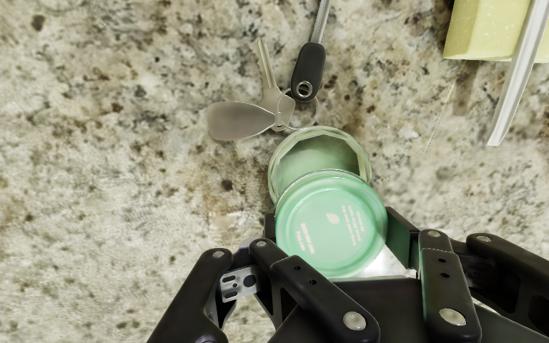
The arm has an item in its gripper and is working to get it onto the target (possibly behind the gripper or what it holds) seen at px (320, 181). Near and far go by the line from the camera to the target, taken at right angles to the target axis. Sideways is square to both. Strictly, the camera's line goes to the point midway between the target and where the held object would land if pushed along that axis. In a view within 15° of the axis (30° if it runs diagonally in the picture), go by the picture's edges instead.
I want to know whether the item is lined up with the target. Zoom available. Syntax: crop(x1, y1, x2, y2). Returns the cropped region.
crop(170, 73, 440, 343)
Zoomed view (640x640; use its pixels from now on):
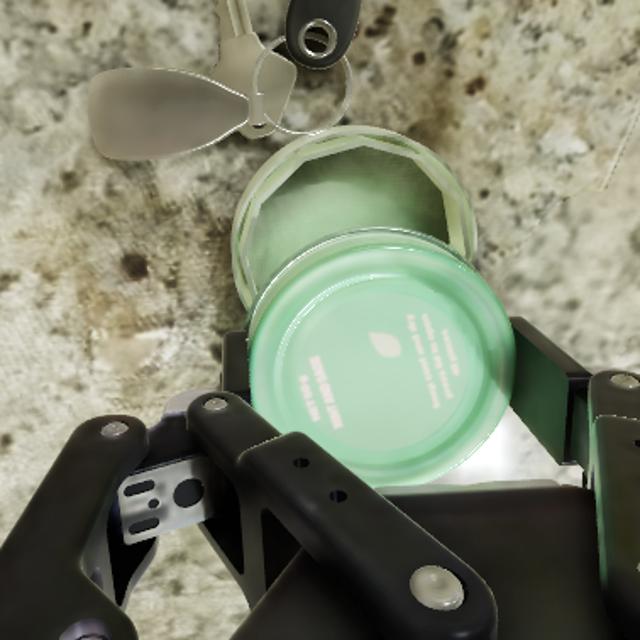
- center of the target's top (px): x=357, y=256
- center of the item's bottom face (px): x=370, y=352
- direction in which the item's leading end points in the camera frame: [-0.01, -0.23, 0.97]
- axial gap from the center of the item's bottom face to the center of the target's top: 3.8 mm
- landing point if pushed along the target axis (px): x=367, y=345
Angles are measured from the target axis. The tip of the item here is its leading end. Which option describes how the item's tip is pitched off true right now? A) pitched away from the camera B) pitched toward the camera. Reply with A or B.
A
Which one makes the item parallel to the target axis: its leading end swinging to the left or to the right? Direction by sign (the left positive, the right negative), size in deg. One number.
0
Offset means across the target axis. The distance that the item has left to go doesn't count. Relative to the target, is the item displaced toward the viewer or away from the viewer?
Away from the viewer
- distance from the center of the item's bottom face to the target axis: 27.4 mm
